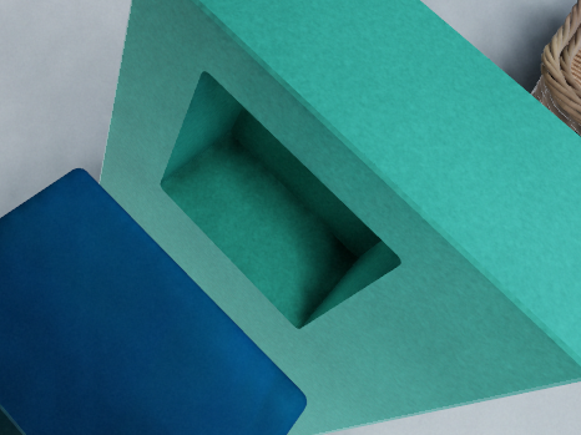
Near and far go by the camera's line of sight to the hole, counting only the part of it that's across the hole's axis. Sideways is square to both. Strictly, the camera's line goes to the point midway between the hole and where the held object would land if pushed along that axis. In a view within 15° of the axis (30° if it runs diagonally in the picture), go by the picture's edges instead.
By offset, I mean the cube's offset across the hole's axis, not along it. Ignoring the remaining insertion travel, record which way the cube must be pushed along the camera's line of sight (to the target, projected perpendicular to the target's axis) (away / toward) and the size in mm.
Away, 5.4 mm
